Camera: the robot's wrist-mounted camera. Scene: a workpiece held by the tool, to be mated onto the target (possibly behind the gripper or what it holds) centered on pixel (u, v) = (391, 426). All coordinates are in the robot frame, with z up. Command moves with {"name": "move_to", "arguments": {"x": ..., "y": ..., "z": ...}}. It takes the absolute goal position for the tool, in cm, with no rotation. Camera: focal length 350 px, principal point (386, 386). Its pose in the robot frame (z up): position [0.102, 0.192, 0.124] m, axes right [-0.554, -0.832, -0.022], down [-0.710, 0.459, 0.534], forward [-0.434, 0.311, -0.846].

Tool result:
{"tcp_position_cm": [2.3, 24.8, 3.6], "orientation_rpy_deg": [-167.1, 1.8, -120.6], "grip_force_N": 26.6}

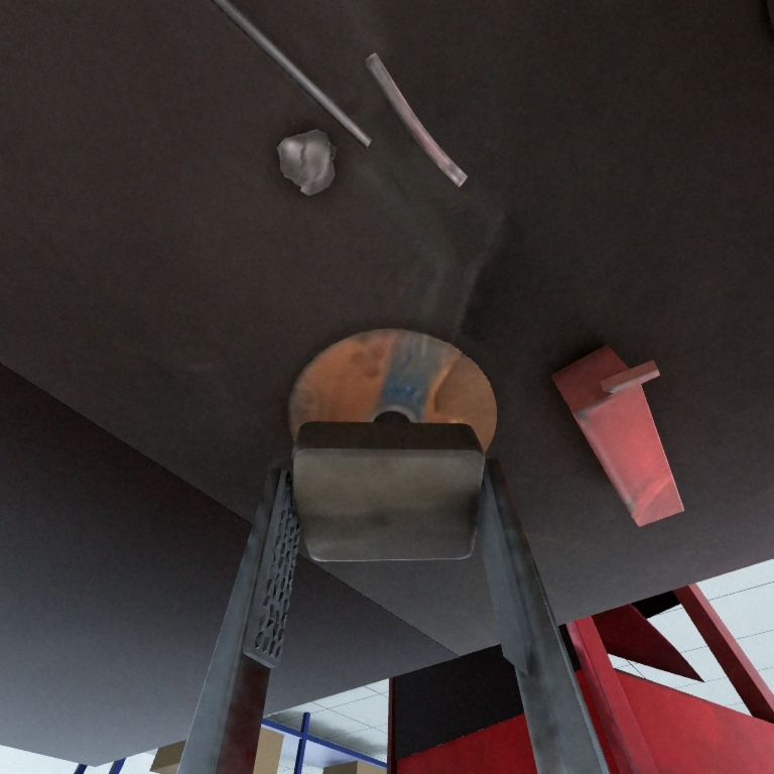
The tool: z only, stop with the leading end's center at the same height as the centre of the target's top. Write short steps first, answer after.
Now at [2.3, 24.8, 3.6]
Move by [0.0, 0.0, -3.2]
x: 2.3 + 0.0 = 2.3
y: 24.8 + 0.0 = 24.8
z: 3.6 - 3.2 = 0.4
Answer: {"name": "move_to", "arguments": {"x": 2.3, "y": 24.8, "z": 0.4}}
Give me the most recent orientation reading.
[-167.1, 1.8, -120.6]
